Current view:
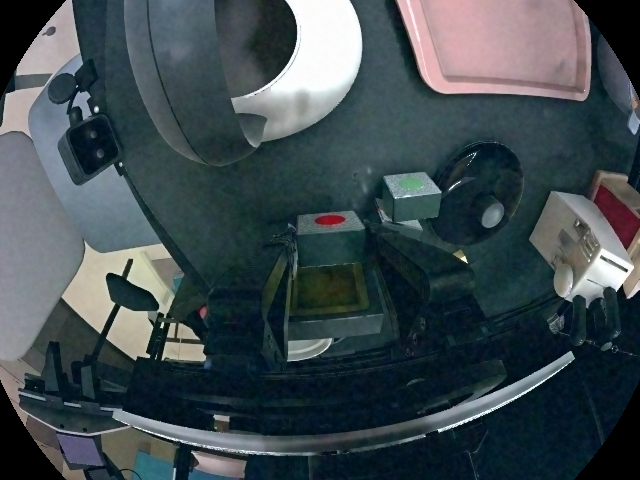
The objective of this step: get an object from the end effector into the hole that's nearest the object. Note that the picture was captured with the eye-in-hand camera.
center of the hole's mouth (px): [325, 282]
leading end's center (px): [330, 253]
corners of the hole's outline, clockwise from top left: [294, 263], [353, 257], [362, 303], [292, 309]
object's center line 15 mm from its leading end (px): [329, 230]
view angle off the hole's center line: 41°
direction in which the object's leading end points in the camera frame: [0.06, 0.94, 0.34]
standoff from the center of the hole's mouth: 13.5 mm
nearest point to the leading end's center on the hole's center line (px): [324, 267]
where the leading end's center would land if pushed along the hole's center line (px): [331, 268]
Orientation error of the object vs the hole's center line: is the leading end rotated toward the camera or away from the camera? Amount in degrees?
19° toward
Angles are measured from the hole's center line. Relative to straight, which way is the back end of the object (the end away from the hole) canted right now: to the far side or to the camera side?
Far side
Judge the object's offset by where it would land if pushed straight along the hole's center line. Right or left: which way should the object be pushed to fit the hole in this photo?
It should be pushed to the left.
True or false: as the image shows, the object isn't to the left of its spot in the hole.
True
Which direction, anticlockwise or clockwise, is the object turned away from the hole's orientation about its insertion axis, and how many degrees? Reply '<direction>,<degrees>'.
anticlockwise,3
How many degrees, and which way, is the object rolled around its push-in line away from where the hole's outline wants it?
3° counterclockwise.
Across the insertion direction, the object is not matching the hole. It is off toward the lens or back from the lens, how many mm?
Back from the lens, 11.1 mm.
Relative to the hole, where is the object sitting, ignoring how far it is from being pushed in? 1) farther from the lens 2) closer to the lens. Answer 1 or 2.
1
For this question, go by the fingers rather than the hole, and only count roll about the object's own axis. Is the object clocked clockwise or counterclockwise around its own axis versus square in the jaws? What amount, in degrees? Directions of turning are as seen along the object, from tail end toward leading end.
1° counterclockwise
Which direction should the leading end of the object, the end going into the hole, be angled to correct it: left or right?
right
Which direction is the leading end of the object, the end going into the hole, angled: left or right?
left
